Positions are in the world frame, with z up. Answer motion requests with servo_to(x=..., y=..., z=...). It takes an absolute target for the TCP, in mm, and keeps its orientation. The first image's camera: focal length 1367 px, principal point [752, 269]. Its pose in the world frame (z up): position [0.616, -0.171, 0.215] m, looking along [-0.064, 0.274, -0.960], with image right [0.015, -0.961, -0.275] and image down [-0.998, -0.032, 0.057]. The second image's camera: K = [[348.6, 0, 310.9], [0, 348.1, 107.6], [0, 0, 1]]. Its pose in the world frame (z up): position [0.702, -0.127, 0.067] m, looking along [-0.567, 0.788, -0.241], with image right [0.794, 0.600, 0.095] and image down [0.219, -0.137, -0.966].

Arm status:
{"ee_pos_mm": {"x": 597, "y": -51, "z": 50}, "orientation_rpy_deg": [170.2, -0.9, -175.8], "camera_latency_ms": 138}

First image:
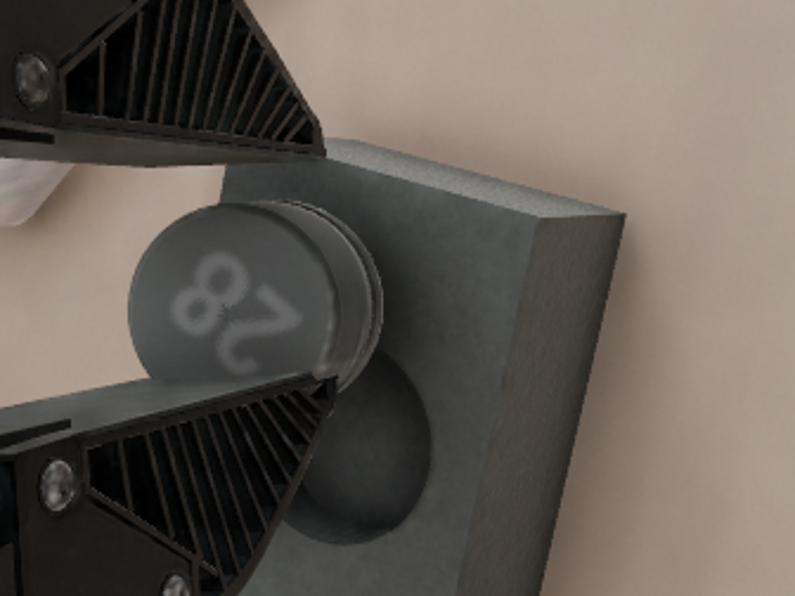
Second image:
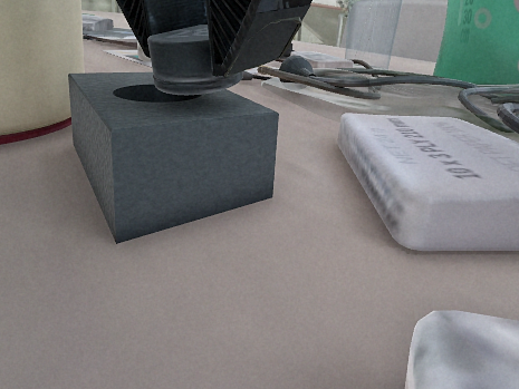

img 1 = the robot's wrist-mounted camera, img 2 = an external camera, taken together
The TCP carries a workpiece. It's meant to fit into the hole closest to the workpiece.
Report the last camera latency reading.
138 ms

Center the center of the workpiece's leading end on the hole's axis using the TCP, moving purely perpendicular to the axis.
servo_to(x=576, y=-54, z=50)
